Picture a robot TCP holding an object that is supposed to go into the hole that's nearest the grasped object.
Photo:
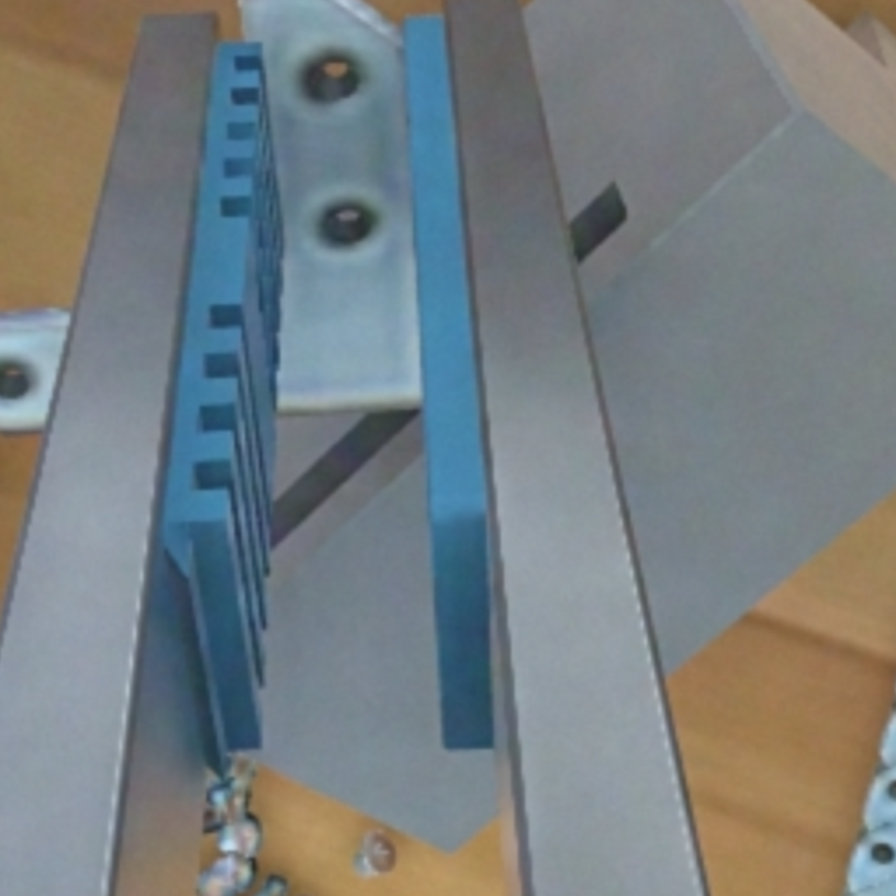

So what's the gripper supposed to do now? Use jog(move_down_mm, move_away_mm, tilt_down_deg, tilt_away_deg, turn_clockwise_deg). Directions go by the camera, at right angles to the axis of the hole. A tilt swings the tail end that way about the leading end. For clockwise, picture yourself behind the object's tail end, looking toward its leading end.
jog(0.3, 5.0, -1, 0, -7)
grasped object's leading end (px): [438, 400]
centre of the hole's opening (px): [416, 390]
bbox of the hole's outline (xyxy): [228, 179, 629, 589]
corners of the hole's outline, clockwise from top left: [228, 543], [614, 179], [629, 217], [230, 589]
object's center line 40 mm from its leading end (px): [66, 173]
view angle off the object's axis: 57.9°
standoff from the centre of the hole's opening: 0.6 mm
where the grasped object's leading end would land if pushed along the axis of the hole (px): [443, 403]
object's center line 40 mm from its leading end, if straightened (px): [68, 169]
